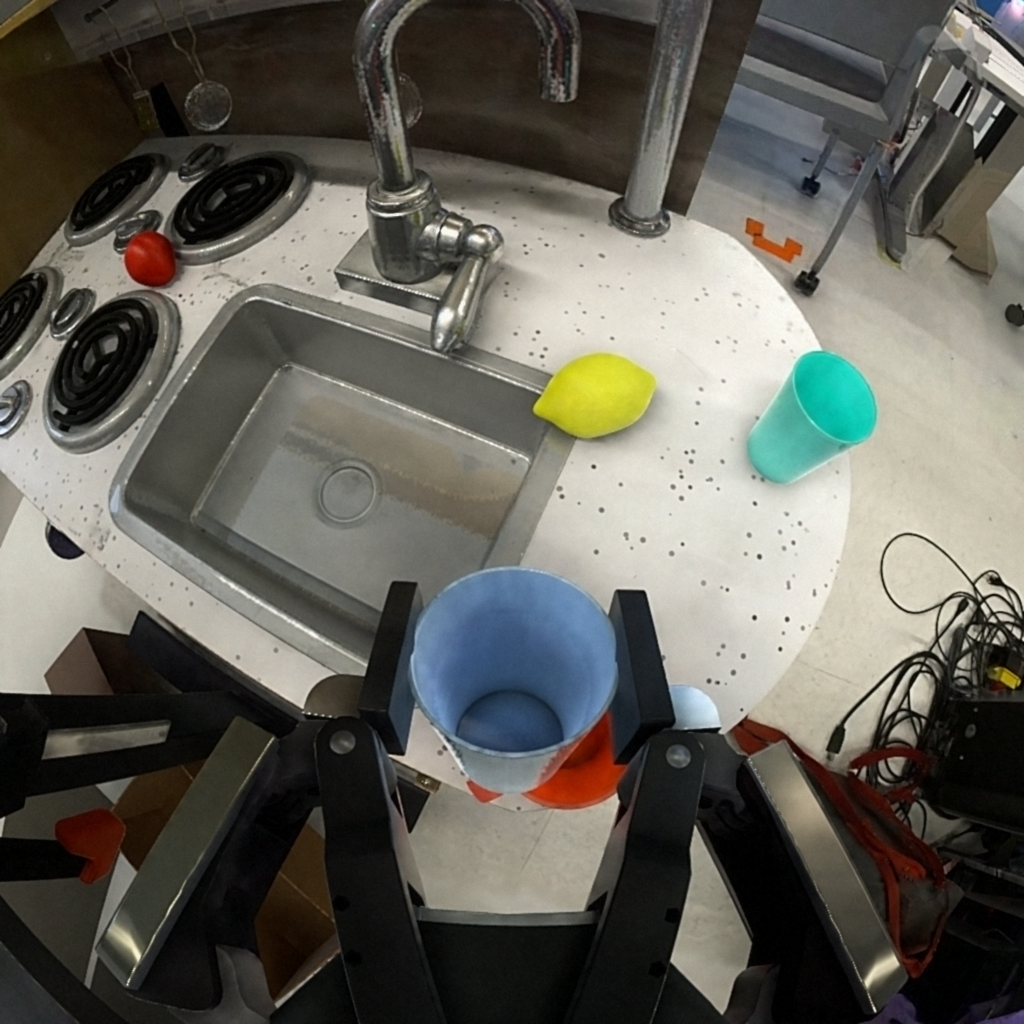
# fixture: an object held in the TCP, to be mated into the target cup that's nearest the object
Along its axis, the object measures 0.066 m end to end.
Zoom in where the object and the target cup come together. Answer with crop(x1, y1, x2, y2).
crop(260, 500, 710, 950)
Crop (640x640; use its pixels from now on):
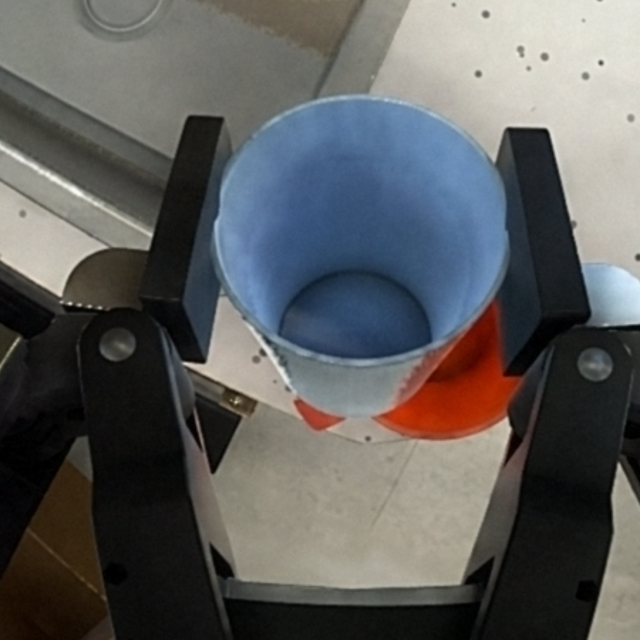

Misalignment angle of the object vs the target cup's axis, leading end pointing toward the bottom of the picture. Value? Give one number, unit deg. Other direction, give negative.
26

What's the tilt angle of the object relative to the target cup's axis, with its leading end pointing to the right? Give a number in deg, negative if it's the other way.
-2

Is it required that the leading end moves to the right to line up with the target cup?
Yes

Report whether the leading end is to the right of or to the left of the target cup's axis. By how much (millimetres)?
23.1 mm left

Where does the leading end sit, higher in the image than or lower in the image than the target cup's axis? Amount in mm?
2.8 mm higher
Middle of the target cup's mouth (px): (442, 338)
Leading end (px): (354, 341)
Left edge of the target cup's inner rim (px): (340, 339)
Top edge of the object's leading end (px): (354, 269)
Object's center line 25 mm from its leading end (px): (356, 305)
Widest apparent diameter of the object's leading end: 161 px
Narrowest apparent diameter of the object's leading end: 149 px
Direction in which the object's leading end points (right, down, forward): [-0.02, 0.68, 0.73]

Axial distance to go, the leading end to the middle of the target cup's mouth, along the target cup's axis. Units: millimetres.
Hard to tell when looking along the axis: about 19 to 40 mm. A side view would help.
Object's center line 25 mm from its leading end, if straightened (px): (353, 359)
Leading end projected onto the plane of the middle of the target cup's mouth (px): (355, 329)
